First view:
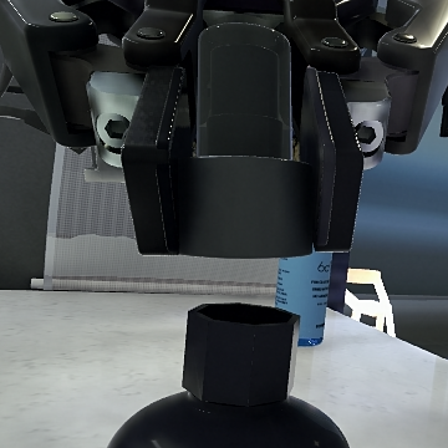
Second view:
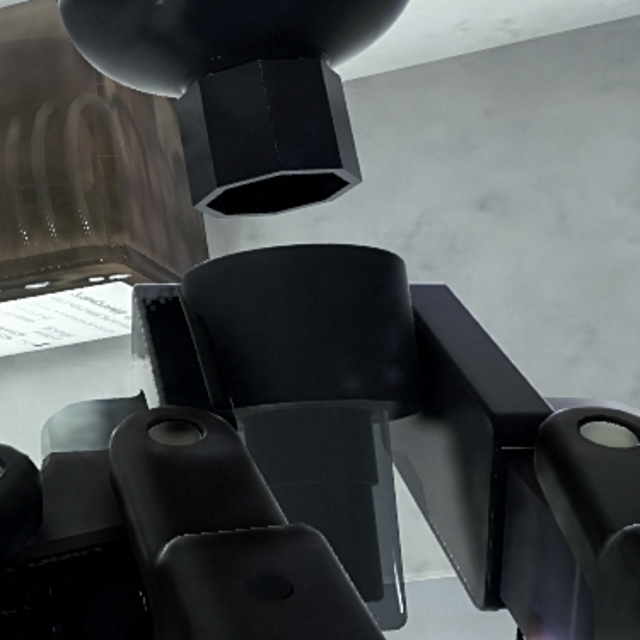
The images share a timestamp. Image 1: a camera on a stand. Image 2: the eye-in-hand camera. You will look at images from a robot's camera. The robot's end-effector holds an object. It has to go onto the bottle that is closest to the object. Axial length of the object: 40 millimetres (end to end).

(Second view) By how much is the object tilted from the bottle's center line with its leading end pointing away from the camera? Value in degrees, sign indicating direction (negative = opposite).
2
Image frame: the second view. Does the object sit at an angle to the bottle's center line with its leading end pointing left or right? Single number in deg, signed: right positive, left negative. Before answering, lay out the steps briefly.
Leading end at [291, 270]
20 mm back along its center line: [309, 442]
If it were straight, that would be at [323, 441]
The difference has a component of 14.4 px left
At about 9.02 px/mm, that's 14.4 / 9.02 = 1.6 mm
Its tail end leans asin(1.6 / 20) = 5° that way, so its leading end points right
=> 5
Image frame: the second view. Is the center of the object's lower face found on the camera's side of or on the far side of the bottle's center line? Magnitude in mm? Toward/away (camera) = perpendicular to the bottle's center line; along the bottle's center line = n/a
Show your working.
The second view: leading end at [291, 270], bottle at [276, 194]
The first view: leading end at [245, 253], bottle at [245, 313]
Let g be the gap along the axis, d the offset away from the second view's camera, and s the offset to the right in the second view
s ≈ 0.1 mm
In the second view it looks 9.2 mm out along the axis: 0.97 g + 0.25 d = 9.2
In the first view it looks 11.3 mm out along the axis: 0.98 g - 0.2 d + 0.05 s = 11.3
Solving: g = 10.6 mm, d = -4.4 mm
=> 4.4 mm to the camera's side
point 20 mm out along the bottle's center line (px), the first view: [255, 205]
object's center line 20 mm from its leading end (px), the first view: [245, 148]
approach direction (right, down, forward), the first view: [-0.11, 0.99, 0.10]
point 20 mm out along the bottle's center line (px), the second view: [306, 354]
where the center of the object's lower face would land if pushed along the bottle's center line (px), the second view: [274, 185]
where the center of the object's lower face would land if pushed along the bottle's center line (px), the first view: [240, 308]
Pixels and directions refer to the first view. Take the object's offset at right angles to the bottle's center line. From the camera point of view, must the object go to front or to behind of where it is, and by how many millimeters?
To front, 4.5 mm
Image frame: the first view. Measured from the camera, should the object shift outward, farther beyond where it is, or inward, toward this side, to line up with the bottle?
Inward
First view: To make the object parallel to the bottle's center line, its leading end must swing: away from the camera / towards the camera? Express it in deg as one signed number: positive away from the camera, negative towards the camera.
1
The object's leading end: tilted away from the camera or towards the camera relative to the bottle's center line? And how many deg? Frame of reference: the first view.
1° towards
